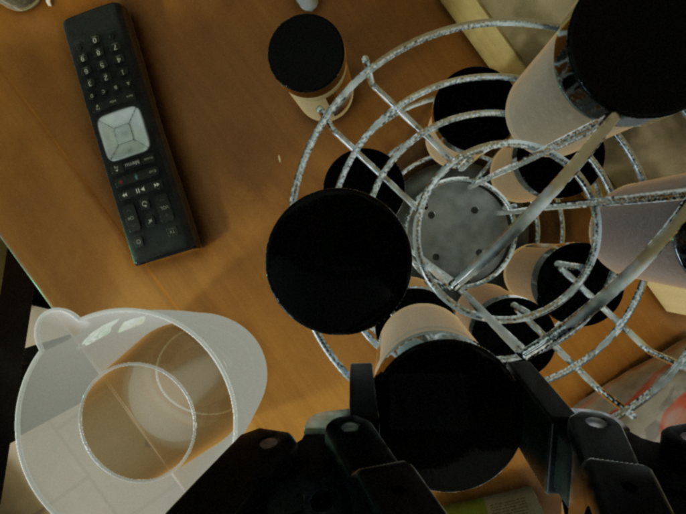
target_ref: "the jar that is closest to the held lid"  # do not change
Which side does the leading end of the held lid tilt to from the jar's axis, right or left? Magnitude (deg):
left, 4°

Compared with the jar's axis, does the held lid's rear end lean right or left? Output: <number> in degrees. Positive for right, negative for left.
+4
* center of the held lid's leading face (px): (440, 404)
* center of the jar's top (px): (437, 394)
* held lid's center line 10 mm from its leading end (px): (446, 413)
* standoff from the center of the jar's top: 8 mm
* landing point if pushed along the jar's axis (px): (438, 395)
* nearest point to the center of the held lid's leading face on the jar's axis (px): (439, 402)
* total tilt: 4°
